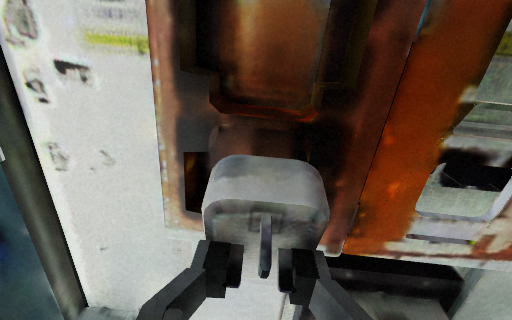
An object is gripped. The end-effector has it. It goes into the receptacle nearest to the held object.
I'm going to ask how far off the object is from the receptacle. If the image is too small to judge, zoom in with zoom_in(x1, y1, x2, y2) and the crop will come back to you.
zoom_in(140, 20, 440, 320)
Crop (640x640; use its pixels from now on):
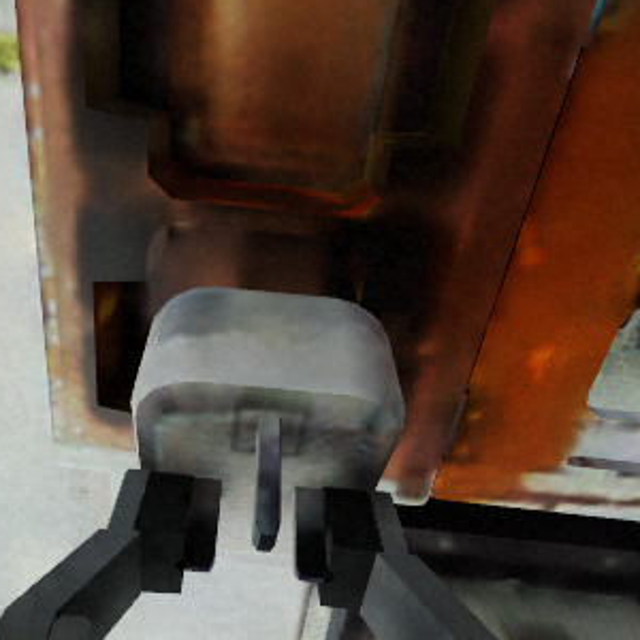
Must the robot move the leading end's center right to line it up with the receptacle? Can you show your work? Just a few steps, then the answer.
Leading end at (259, 394), receptacle at (243, 364)
Gap along the axis ≈ 15.4 mm
Pushed straight in, it lands at (261, 364)
Its miss has a component of 17.3 px right
Scale that way ≈ 3.28 px/mm
Offset = 17.3 / 3.28 = 5.3 mm
Answer: no
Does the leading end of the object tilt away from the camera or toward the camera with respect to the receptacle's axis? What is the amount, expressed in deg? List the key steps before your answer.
Leading end at (259, 394)
50 mm back along its center line: (251, 591)
If it were straight, that would be at (252, 554)
The difference has a component of 45.5 px away from the camera
At about 3.48 px/mm, that's 45.5 / 3.48 = 13.1 mm
Its tail end leans asin(13.1 / 50) = 15° that way, so its leading end points toward the camera
Answer: toward, 15 degrees
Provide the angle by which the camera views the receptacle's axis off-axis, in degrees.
33 degrees
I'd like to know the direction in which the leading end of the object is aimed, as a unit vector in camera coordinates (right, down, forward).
[0.05, -0.64, 0.76]
